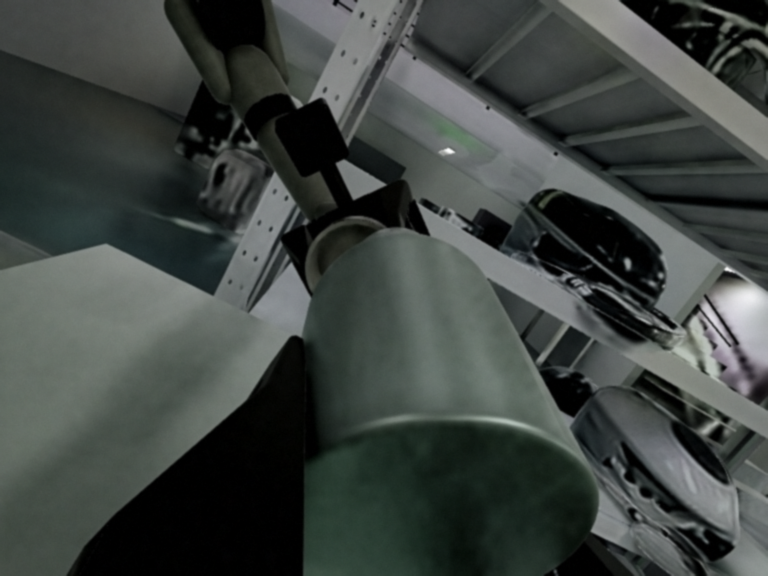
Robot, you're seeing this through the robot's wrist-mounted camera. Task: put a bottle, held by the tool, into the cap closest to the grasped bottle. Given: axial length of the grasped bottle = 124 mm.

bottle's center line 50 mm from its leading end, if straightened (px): (402, 295)
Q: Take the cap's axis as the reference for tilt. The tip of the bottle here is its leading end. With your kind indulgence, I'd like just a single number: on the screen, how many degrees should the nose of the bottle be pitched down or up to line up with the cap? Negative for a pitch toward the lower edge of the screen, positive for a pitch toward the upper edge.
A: -15°
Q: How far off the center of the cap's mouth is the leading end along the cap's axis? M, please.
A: Can't tell exactly from nearly end-on: probably 0.002 to 0.023 m. A look from the side would settle it.
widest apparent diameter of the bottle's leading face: 86 px
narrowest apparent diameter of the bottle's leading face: 76 px
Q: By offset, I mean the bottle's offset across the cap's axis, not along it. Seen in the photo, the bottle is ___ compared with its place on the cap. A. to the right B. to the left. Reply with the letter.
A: A
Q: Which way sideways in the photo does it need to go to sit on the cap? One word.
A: left
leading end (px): (395, 267)
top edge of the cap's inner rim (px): (354, 223)
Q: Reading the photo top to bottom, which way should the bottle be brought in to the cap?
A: Toward the bottom
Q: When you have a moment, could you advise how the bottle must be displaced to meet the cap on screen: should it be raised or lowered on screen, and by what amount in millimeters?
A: Lowered, 3 mm
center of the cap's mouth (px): (355, 270)
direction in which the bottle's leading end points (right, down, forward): [-0.03, -0.50, 0.86]
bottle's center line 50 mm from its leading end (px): (402, 328)
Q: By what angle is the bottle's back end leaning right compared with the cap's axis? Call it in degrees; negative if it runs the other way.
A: 1
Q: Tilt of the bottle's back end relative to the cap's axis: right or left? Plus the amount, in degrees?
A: right, 1°
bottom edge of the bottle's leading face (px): (394, 303)
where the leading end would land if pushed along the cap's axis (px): (394, 264)
